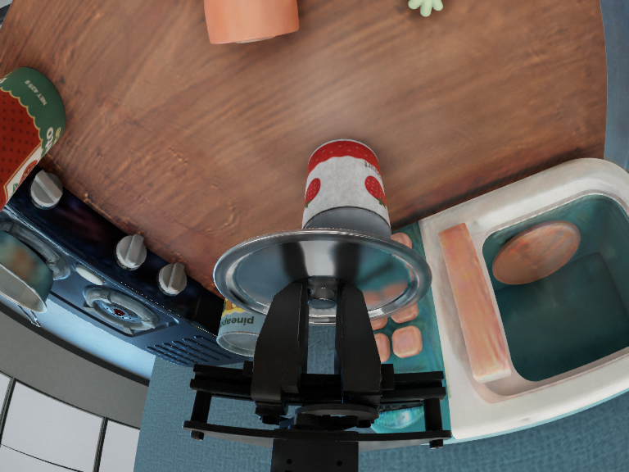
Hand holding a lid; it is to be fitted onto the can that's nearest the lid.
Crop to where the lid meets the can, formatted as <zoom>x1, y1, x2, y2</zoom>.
<zoom>190, 100, 460, 370</zoom>
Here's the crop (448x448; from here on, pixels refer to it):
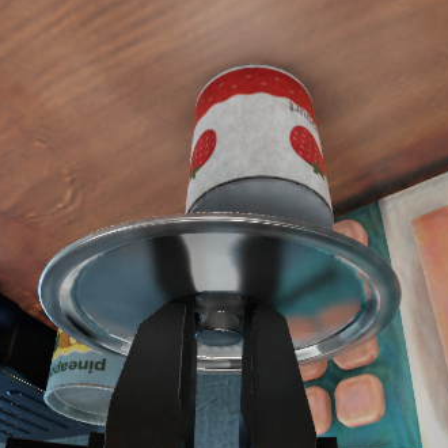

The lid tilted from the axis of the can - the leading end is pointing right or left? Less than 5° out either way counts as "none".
none

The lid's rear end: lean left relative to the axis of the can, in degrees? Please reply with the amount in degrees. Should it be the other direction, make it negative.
0

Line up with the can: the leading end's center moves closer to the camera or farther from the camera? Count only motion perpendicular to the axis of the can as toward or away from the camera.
closer

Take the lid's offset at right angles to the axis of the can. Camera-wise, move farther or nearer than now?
Nearer

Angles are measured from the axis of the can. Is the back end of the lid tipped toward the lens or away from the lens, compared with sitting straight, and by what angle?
Away from the lens, 6°

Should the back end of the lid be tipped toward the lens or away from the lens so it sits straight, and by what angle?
Toward the lens, 6°

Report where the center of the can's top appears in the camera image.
(259, 235)

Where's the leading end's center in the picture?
(219, 307)

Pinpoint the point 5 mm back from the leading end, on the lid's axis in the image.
(219, 323)

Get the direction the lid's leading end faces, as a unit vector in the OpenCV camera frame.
[0.03, -0.83, 0.56]

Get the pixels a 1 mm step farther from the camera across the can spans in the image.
2.1

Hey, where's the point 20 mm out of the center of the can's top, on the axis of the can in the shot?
(261, 292)

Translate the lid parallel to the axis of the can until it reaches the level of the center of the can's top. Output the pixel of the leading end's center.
(221, 243)

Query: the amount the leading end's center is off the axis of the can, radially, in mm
12 mm
